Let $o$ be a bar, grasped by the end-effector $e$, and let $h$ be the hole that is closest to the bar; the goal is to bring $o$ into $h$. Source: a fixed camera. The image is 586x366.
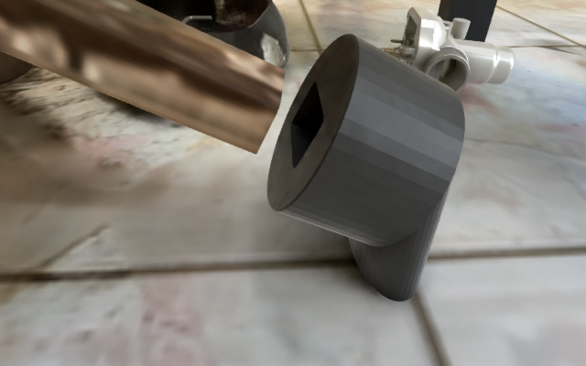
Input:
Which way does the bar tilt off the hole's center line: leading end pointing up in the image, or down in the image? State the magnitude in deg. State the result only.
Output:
0°
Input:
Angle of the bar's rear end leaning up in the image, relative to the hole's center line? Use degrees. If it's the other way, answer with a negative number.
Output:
0
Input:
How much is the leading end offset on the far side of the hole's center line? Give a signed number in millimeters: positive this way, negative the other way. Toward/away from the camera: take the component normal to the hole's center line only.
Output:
2.0
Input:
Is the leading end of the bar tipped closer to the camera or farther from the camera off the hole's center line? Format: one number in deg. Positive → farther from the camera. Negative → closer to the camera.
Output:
-4
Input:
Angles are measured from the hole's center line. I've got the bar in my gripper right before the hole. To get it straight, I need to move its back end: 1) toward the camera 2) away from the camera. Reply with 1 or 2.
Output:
1
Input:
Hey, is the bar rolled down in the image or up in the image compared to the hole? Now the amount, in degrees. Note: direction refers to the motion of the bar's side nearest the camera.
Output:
down, 2°
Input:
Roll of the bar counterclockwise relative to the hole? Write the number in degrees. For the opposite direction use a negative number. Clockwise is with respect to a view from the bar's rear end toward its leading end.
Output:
-2
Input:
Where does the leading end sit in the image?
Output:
[271, 110]
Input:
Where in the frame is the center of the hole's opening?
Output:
[305, 122]
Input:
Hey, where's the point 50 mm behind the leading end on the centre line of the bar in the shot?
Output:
[140, 51]
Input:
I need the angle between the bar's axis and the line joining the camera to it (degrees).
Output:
84°
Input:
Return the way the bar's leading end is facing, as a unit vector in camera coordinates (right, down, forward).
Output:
[0.90, 0.37, 0.23]
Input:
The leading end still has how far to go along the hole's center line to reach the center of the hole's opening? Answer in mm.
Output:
13.6 mm
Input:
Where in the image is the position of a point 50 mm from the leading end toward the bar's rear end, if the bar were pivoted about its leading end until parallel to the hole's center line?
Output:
[138, 51]
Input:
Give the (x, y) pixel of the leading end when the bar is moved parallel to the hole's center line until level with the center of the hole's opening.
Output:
[302, 124]
